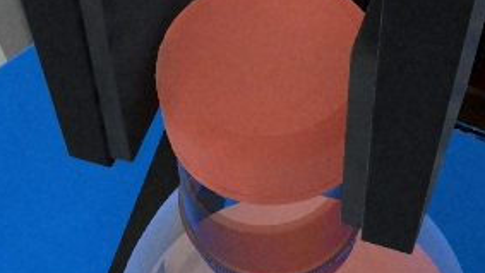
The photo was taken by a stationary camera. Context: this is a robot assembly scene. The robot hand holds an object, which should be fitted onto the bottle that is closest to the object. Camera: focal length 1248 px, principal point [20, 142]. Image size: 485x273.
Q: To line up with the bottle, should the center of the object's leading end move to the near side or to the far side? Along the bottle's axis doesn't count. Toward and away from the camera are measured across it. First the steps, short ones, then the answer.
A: Leading end at [270, 115], bottle at [265, 154]
Gap along the axis ≈ 4.9 mm
Pushed straight on, it lands at [272, 131]
Its miss has a component of 21.1 px to the far side
Scale that way ≈ 6.11 px/mm
Offset = 21.1 / 6.11 = 3.5 mm
Answer: near side
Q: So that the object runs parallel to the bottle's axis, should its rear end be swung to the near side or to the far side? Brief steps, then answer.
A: Leading end at [270, 115]
10 mm back along its center line: [268, 76]
If it were straight, that would be at [266, 79]
The difference has a component of 2.2 px to the far side
At about 6.36 px/mm, that's 2.2 / 6.36 = 0.3 mm
Its rear end leans asin(0.3 / 10) = 2° that way, so its leading end points to the near side
Answer: near side
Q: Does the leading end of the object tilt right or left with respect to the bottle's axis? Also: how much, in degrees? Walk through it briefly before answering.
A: Leading end at [270, 115]
10 mm back along its center line: [268, 76]
If it were straight, that would be at [266, 79]
The difference has a component of 2.8 px right
At about 7.56 px/mm, that's 2.8 / 7.56 = 0.4 mm
Its rear end leans asin(0.4 / 10) = 2° that way, so its leading end points left
Answer: 2 degrees left
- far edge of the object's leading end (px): [258, 30]
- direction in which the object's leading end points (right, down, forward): [0.20, 0.50, 0.84]
